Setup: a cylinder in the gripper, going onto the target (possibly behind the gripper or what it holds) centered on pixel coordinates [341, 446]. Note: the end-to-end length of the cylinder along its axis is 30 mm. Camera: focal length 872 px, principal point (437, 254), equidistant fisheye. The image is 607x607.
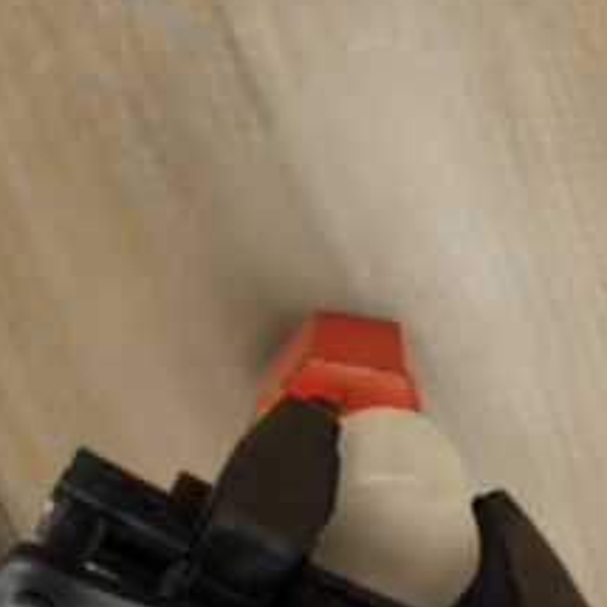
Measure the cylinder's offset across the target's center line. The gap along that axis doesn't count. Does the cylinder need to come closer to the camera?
No.
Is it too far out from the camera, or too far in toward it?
Too far in toward the camera, 3.1 mm.
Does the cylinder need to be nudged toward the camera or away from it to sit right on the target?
Away from it
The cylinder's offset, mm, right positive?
8.5 mm
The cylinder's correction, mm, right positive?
-8.5 mm
